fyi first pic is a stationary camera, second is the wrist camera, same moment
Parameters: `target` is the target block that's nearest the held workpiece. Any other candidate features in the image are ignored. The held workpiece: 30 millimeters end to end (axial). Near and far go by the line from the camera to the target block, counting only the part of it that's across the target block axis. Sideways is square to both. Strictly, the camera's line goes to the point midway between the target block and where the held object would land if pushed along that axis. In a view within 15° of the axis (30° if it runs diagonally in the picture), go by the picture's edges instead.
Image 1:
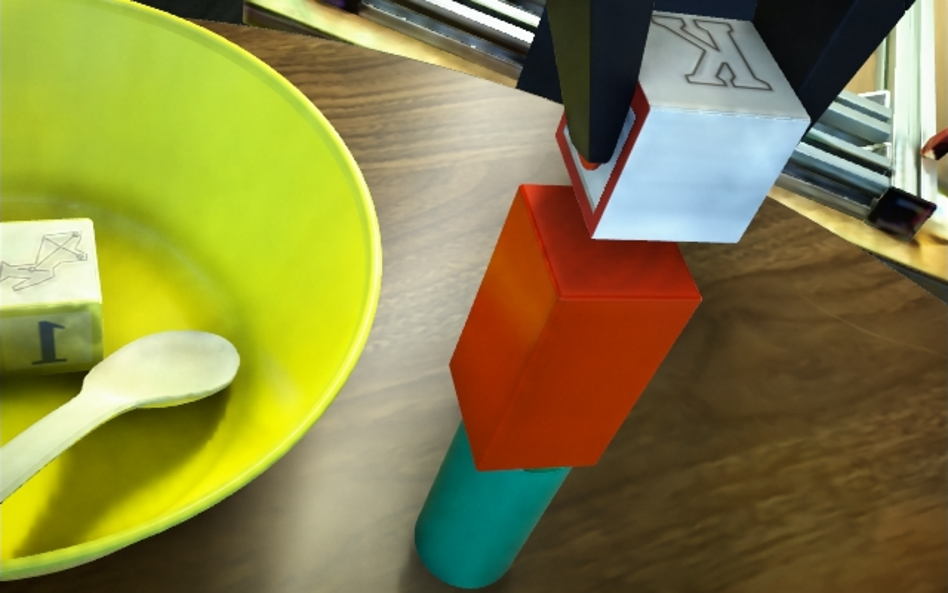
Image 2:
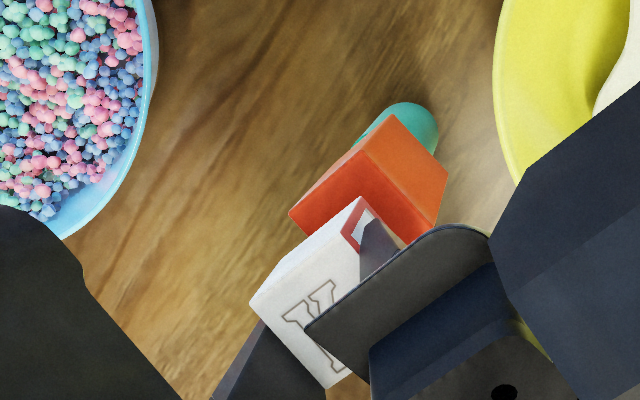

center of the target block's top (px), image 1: [610, 238]
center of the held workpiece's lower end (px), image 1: [643, 188]
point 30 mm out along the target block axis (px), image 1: [673, 117]
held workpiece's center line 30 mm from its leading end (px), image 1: [705, 61]
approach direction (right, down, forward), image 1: [-0.25, 0.63, 0.73]
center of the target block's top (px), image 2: [358, 221]
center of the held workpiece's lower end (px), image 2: [354, 266]
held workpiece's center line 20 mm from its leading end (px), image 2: [340, 297]
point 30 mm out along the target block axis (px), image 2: [332, 260]
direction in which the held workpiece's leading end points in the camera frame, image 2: [0.22, -0.28, 0.93]
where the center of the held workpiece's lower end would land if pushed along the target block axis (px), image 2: [358, 259]
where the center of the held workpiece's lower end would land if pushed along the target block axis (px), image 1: [633, 208]
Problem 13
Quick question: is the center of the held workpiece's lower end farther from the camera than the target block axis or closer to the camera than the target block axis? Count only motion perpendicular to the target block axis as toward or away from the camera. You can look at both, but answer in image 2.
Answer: farther
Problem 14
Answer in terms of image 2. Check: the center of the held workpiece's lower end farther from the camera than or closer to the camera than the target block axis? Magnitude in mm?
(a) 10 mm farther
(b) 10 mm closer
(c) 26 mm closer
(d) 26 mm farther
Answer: a
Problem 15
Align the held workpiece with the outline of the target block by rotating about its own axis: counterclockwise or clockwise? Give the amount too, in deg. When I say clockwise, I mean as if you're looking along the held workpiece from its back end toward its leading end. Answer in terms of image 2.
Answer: counterclockwise, 1.5°
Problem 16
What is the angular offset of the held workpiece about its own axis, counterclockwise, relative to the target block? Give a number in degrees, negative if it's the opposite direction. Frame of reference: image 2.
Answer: -1.5
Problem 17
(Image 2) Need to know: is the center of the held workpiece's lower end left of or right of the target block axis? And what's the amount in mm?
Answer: right, 5 mm
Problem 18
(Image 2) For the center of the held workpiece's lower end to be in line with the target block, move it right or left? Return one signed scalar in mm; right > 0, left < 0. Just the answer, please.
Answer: -5
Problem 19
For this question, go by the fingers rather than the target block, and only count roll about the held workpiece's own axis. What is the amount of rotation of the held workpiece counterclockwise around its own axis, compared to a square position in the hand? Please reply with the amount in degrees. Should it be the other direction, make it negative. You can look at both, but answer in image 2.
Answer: -1.1
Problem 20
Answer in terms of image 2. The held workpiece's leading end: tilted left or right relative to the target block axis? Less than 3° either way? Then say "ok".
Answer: ok
